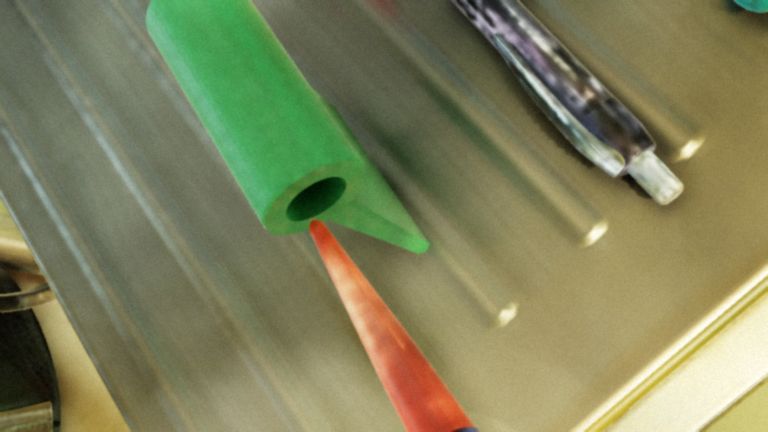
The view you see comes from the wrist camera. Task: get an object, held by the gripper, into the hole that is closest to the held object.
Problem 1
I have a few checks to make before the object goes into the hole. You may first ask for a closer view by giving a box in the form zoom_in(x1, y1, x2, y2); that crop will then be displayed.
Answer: zoom_in(210, 130, 450, 370)
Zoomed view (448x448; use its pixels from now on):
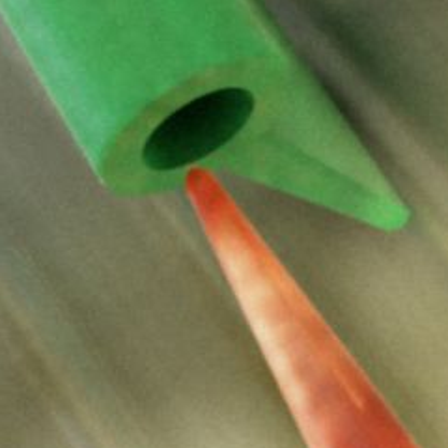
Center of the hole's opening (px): [199, 129]
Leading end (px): [187, 162]
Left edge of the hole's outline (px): [143, 164]
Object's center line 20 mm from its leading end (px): [275, 305]
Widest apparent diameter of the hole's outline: 128 px
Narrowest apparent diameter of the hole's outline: 54 px
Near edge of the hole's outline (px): [184, 105]
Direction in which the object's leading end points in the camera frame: [-0.44, -0.59, 0.68]
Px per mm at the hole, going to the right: 10.9
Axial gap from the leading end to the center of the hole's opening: 1 mm
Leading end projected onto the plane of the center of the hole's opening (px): [179, 151]
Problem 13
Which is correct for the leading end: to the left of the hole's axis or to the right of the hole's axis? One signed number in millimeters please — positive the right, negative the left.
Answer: -3
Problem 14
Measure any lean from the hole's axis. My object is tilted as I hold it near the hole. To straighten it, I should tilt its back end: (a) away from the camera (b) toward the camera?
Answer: a
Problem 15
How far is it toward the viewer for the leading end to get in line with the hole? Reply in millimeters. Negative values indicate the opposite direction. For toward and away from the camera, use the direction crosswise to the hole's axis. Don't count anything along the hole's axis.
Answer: +2
